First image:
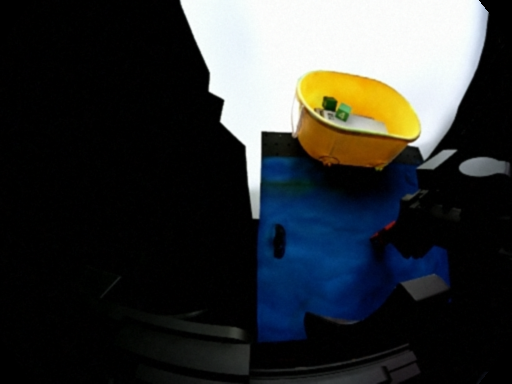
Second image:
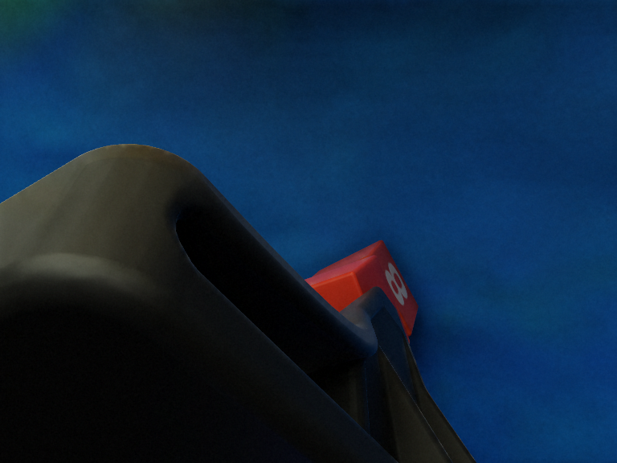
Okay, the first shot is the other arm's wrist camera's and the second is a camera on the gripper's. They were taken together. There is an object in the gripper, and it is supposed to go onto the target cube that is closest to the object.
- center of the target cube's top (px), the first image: (384, 237)
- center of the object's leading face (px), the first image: (386, 235)
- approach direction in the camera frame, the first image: [0.00, 0.44, 0.90]
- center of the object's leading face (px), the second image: (351, 311)
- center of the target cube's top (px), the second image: (351, 313)
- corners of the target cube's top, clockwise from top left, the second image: (293, 292), (368, 254), (412, 336), (334, 368)
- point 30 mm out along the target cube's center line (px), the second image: (328, 349)
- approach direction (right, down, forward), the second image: [0.29, -0.17, 0.94]
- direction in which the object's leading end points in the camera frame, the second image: [0.34, -0.10, 0.94]
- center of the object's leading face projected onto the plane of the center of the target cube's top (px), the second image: (354, 307)
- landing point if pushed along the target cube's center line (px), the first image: (384, 236)

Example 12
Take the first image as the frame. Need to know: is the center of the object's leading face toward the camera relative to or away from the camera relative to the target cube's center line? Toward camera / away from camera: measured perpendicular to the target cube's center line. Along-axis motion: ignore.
away

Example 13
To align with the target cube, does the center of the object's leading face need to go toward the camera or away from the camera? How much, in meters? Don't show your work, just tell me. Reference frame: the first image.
toward, 0.002 m

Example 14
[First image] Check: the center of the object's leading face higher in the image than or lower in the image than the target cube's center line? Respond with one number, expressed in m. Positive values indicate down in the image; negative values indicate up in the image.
-0.002

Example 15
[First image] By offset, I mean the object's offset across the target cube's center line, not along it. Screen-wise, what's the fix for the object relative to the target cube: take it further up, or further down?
Take it further down on the screen.

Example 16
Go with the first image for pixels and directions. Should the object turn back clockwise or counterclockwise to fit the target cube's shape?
counterclockwise

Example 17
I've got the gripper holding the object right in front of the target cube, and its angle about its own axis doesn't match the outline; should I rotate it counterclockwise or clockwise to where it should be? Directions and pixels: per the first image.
Rotate it 6° counterclockwise.

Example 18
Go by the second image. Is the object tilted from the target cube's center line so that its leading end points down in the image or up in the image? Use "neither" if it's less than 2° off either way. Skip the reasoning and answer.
down

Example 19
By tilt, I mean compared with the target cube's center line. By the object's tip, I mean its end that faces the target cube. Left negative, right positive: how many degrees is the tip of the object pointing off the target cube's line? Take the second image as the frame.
3°

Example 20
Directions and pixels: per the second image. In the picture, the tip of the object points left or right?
right
